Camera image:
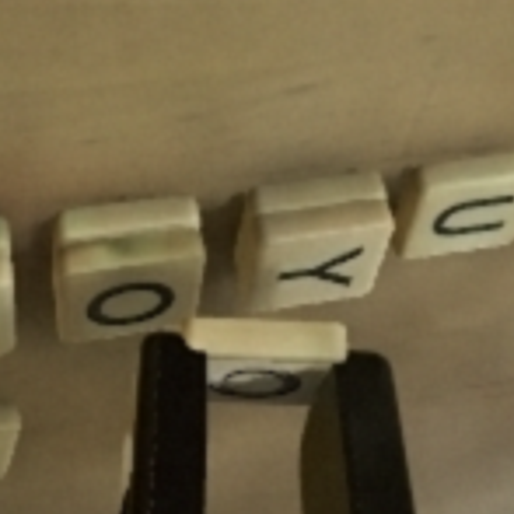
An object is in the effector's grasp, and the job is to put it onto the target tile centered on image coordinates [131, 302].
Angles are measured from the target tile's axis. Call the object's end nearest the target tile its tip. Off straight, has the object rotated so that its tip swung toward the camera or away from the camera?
Toward the camera
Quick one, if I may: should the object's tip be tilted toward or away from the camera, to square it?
Away
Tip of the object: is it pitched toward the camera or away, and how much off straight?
Toward, 6.7°
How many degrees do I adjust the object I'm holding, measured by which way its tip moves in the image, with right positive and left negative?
-13.0°
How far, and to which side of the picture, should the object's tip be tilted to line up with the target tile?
13.0° to the left
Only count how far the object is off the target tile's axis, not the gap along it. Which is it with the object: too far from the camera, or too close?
Too close to the camera, 9 mm.
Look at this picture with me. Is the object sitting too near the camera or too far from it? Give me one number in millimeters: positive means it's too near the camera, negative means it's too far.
+9 mm
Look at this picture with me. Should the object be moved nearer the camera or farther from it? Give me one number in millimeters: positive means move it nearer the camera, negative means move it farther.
-9 mm
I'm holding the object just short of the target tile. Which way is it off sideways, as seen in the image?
Right.
